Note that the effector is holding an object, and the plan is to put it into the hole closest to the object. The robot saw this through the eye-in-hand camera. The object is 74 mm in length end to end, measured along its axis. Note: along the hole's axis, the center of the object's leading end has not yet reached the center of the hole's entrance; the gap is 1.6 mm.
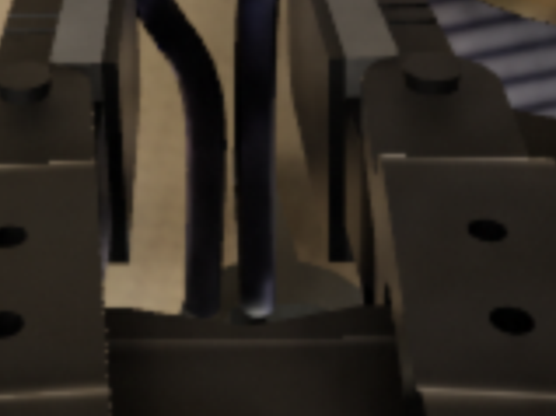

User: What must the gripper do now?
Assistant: Move the object 6 mm right and 2 mm to the far side. Then guide it straight in.
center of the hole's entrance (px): (279, 319)
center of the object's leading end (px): (229, 315)
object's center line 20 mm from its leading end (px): (232, 181)
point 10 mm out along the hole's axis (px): (279, 255)
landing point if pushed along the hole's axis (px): (229, 325)
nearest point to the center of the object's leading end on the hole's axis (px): (279, 309)
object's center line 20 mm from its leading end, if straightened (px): (228, 182)
